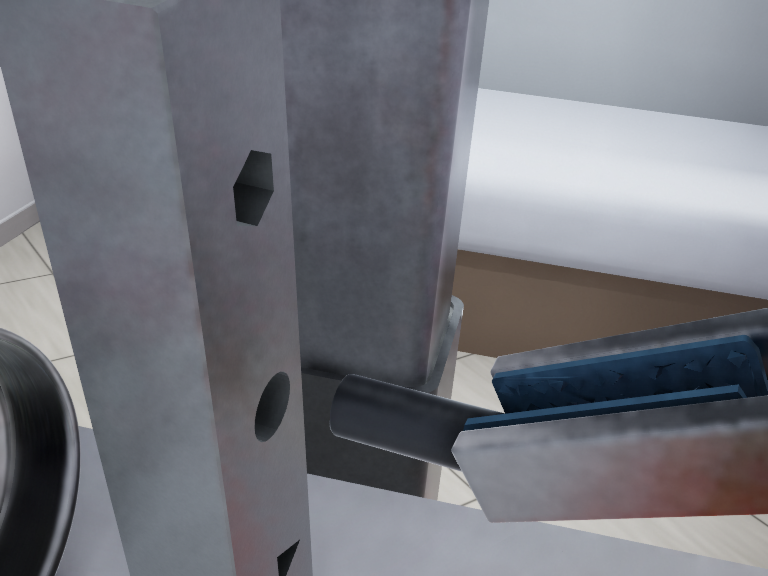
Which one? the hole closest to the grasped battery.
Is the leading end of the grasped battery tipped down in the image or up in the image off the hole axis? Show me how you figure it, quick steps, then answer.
Leading end at [336, 402]
20 mm back along its center line: [420, 425]
If it were straight, that would be at [420, 428]
The difference has a component of 2.7 px up in the image
At about 4.67 px/mm, that's 2.7 / 4.67 = 0.6 mm
Its back end leans asin(0.6 / 20) = 2° that way, so its leading end points down in the image
Answer: Down

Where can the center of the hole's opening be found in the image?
[272, 406]

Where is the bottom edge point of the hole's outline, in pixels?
[261, 442]

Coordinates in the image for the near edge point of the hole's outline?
[258, 402]

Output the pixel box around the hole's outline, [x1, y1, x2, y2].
[254, 371, 290, 441]

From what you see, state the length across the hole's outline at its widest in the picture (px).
73 px

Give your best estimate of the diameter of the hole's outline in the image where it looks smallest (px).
28 px

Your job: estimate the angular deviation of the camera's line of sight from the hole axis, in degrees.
67°

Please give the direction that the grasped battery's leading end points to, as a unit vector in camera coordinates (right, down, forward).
[-0.93, -0.21, 0.31]

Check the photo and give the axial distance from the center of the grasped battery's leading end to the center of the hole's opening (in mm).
13.8 mm

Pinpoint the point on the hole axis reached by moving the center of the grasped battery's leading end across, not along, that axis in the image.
[327, 424]

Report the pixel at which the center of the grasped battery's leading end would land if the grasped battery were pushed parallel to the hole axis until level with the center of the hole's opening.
[281, 385]
